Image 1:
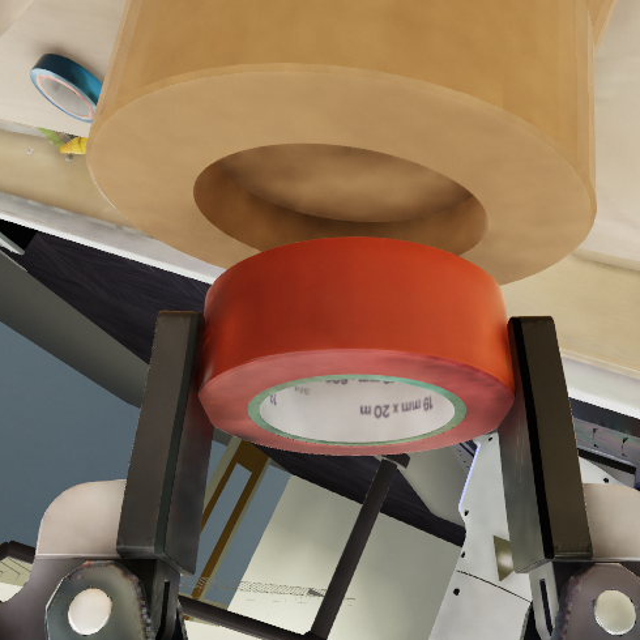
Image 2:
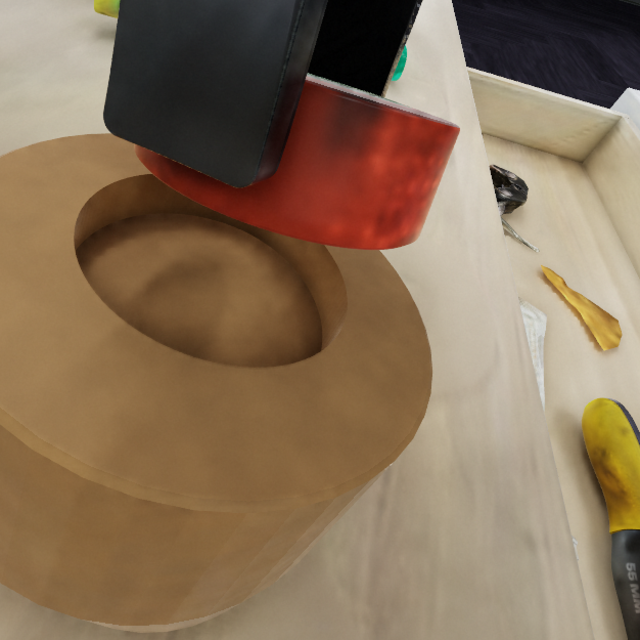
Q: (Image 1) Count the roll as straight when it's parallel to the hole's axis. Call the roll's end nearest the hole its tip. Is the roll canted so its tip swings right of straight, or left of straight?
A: Left
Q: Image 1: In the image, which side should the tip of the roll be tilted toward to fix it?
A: Right
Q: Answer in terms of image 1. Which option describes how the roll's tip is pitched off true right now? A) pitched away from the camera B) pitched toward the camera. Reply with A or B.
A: A
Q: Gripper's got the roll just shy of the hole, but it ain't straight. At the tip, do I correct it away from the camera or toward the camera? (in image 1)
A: Toward
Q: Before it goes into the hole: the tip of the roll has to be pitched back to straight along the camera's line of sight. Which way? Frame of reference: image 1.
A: Toward the lens
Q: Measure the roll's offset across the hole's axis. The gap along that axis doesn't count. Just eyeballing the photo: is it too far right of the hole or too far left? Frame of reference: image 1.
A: It's too far right.
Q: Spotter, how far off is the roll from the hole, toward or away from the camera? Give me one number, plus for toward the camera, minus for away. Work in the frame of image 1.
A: -2.8 mm
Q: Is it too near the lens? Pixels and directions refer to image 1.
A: No
